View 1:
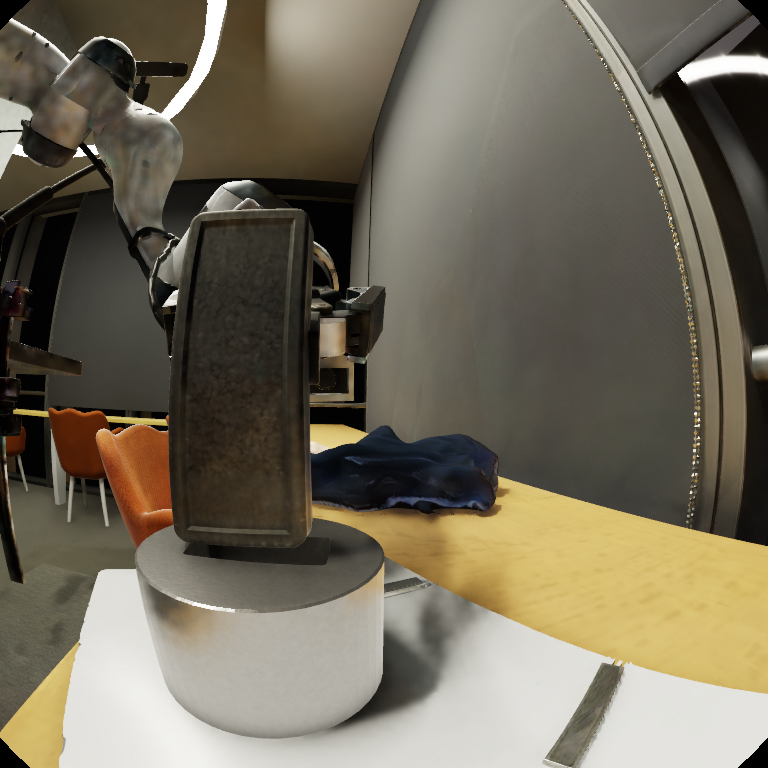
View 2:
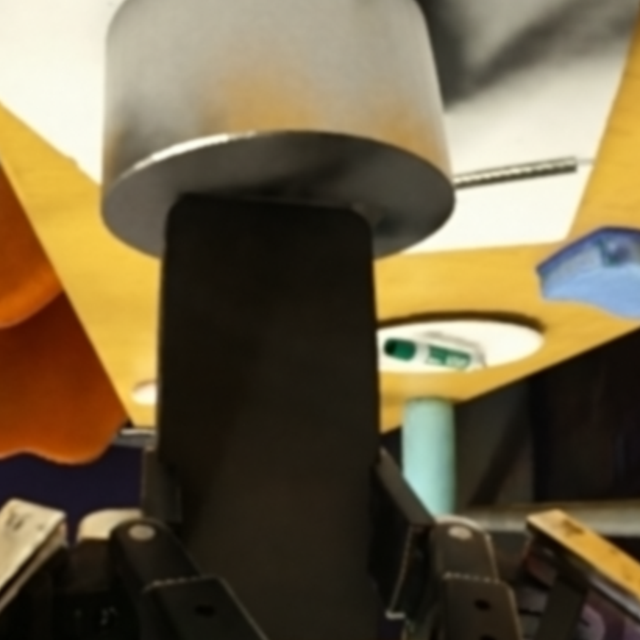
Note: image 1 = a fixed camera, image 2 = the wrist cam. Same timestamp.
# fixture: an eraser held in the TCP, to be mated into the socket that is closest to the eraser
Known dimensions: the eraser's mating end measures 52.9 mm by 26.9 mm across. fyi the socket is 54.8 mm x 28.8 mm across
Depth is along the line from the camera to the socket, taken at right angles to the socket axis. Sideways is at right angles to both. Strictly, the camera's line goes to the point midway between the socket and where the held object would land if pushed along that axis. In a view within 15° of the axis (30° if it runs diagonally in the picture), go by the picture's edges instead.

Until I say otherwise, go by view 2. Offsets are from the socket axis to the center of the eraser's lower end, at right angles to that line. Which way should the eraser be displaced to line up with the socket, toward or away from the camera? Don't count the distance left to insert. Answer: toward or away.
away
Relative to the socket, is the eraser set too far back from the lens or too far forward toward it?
Too far forward toward the lens, 4 mm.
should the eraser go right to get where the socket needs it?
yes
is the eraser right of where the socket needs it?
no
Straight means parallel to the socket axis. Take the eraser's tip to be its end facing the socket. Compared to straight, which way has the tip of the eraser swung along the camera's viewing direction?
Away from the camera
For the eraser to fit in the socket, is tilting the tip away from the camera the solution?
No
